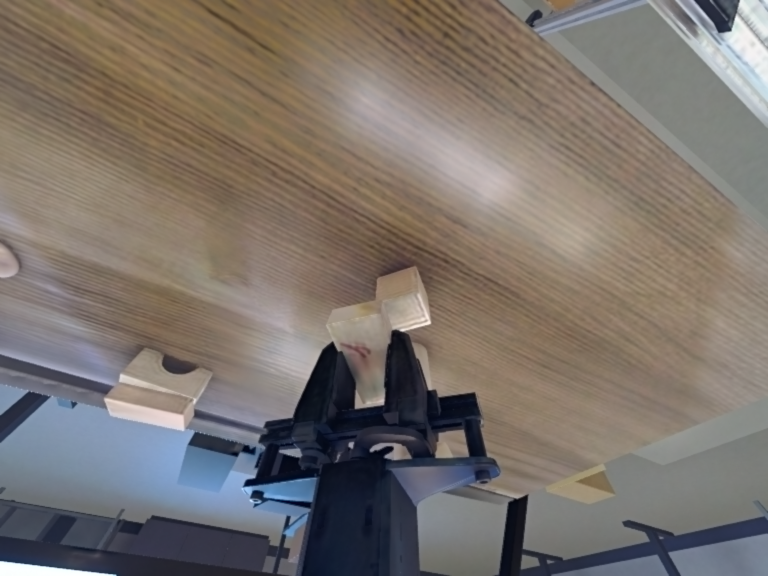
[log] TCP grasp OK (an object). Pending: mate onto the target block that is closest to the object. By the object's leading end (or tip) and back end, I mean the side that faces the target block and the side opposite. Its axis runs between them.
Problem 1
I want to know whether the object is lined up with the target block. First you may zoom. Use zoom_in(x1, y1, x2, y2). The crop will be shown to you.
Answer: zoom_in(290, 210, 490, 410)
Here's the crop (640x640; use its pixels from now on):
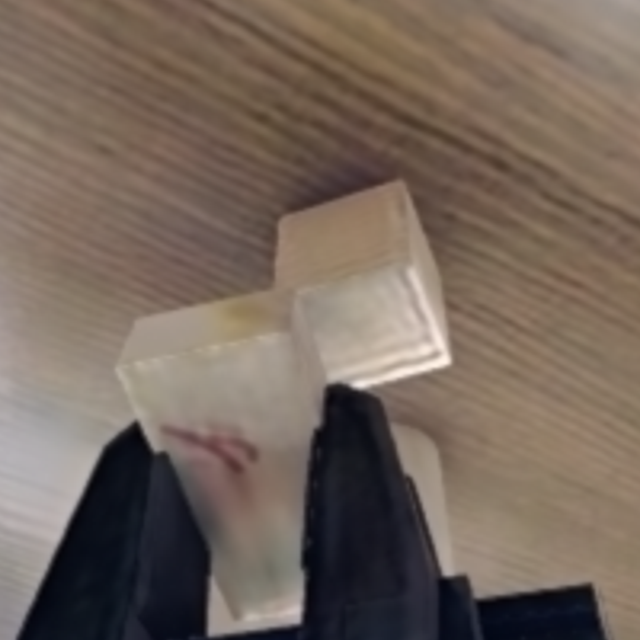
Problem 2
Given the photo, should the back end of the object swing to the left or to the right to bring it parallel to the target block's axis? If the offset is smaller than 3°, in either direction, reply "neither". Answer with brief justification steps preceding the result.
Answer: Leading end at (266, 435)
10 mm back along its center line: (260, 472)
If it were straight, that would be at (263, 478)
The difference has a component of 2.2 px to the left
At about 5.76 px/mm, that's 2.2 / 5.76 = 0.4 mm
Its back end leans asin(0.4 / 10) = 2° that way, so its leading end points to the right
Final answer: neither
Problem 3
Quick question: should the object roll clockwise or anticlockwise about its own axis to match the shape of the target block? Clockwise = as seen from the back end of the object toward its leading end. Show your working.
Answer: Across its leading end, its midline runs from (193, 449) to (342, 420)
Matched to the target block, that would run from (196, 454) to (340, 415)
So it's rolled about 5° clockwise
Final answer: anticlockwise
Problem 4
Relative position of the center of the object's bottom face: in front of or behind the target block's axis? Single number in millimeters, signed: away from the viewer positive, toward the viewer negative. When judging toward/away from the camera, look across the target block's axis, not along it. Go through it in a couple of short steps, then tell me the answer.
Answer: Leading end at (266, 435), target block at (364, 334)
Gap along the axis ≈ 21.9 mm
Pushed straight on, it lands at (274, 352)
Its miss has a component of 21.3 px away from the viewer
Scale that way ≈ 3.71 px/mm
Offset = 21.3 / 3.71 = 5.7 mm
Final answer: 5.7
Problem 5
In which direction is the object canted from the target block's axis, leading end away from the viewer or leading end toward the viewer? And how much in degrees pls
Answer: 8° away
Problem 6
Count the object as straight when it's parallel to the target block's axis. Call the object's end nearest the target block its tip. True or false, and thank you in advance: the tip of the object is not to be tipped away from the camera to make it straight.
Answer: True
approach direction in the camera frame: [0.04, -0.59, 0.80]
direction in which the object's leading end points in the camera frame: [0.07, -0.47, 0.88]
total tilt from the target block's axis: 8°
